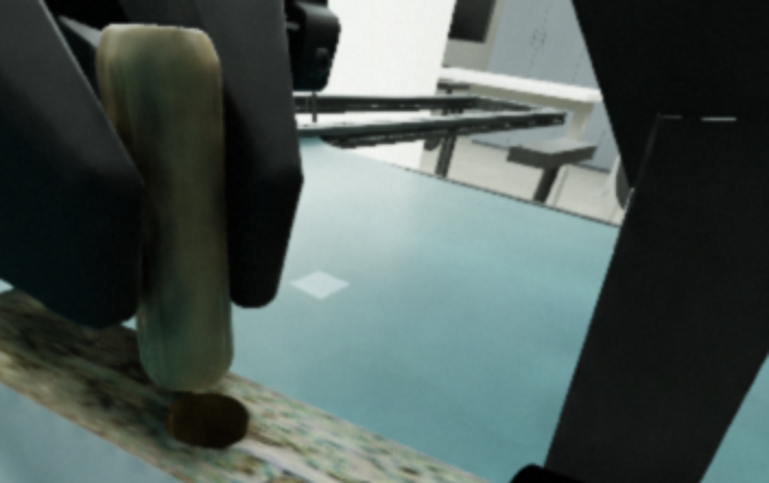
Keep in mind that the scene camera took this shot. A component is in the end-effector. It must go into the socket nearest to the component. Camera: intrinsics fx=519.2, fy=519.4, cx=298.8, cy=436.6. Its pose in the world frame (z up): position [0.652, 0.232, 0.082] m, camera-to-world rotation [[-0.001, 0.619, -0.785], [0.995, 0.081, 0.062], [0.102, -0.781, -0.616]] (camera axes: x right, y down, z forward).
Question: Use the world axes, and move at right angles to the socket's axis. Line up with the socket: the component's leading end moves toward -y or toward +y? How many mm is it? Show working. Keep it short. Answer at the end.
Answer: Move to the right ≈ 1.5 mm, along [-0.16, 0.99, 0.00]
Move away from the viewer ≈ -2.7 mm, along [-0.99, -0.16, 0.00]
y: 1.5 × 0.99 + -2.7 × -0.16 = 1.9 mm
So: 1.9 mm +y
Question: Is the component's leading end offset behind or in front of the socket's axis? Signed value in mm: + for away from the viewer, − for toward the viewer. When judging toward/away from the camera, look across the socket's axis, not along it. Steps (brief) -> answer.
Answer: Lower end at (190, 377), socket at (208, 419)
Gap along the axis ≈ 2.7 mm
Pushed straight in, it lands at (190, 402)
Its miss has a component of 17.4 px away from the viewer
Scale that way ≈ 6.42 px/mm
Offset = 17.4 / 6.42 = 2.7 mm
So: 2.7
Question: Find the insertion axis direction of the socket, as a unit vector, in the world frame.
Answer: [0.00, 0.00, -1.00]
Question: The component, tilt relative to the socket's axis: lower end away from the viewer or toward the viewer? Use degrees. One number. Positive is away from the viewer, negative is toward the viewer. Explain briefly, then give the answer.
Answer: If it were straight, the component would be seen about 58° from end-on
It's seen about 63° from end-on
Its tail end leans 63 - 58 = 5° away from the viewer, so its lower end points toward the viewer
So: -5
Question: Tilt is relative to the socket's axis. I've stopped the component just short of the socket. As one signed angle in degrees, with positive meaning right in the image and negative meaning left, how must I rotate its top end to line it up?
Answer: 3°
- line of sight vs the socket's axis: 53 degrees
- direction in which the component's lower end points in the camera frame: [-0.03, 0.83, 0.56]
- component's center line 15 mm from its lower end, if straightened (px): (184, 199)
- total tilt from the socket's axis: 6 degrees
